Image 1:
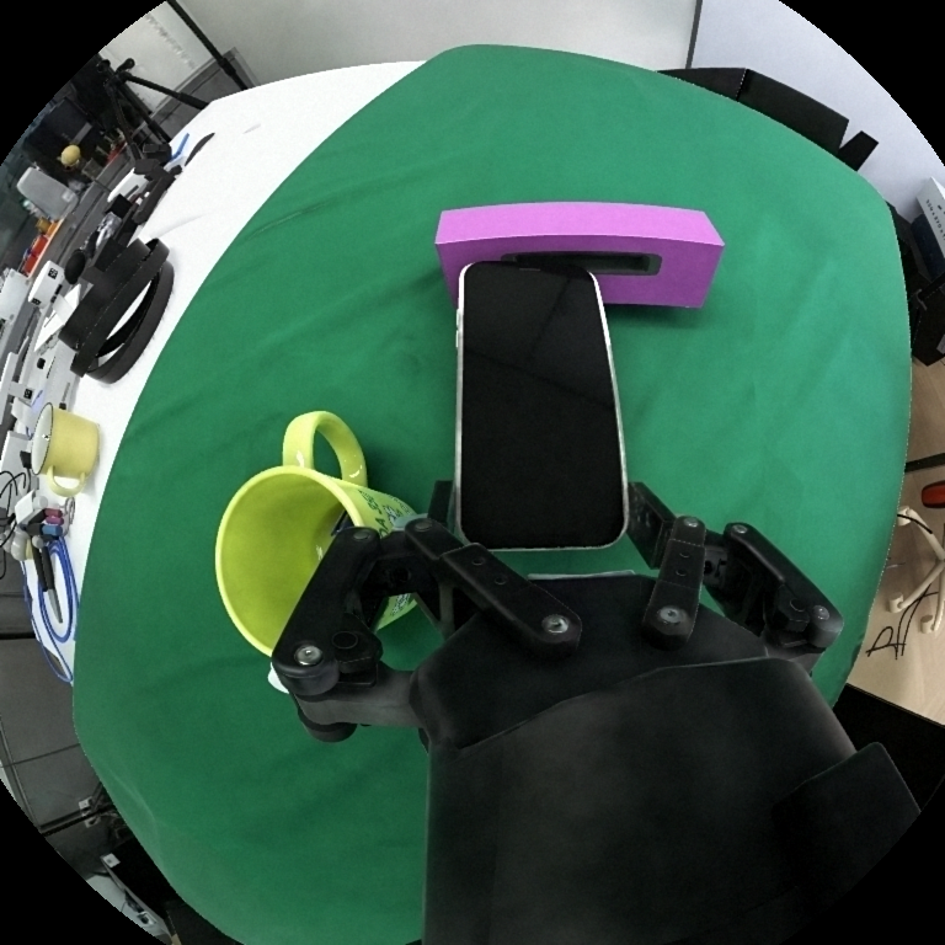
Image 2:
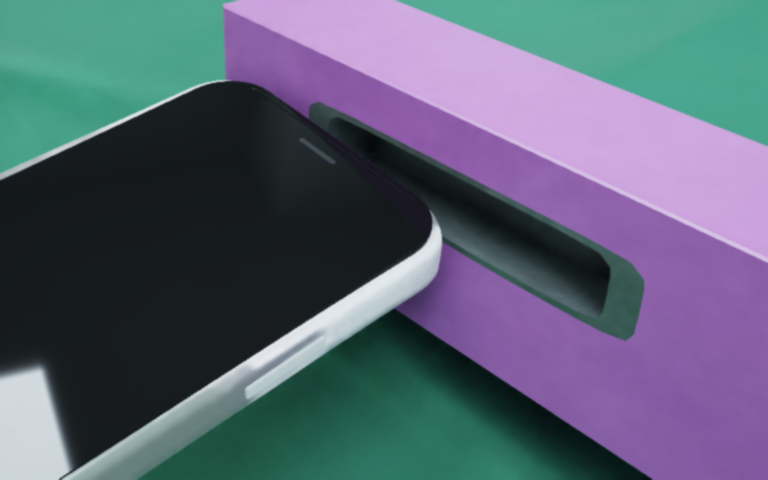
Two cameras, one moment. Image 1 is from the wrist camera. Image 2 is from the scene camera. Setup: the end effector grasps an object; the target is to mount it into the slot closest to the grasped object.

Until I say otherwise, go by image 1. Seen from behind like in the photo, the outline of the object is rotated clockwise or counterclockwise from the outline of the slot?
clockwise
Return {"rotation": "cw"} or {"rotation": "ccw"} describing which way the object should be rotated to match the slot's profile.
{"rotation": "ccw"}
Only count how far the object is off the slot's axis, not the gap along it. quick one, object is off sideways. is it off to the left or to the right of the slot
to the left
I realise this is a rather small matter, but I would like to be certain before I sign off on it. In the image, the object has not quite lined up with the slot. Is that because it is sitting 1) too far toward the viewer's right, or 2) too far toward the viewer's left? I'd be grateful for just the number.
2
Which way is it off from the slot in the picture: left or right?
Left
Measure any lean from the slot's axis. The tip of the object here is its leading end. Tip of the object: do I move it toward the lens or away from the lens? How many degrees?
Away from the lens, 9°
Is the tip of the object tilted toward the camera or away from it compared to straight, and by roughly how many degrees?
Toward the camera, 9°
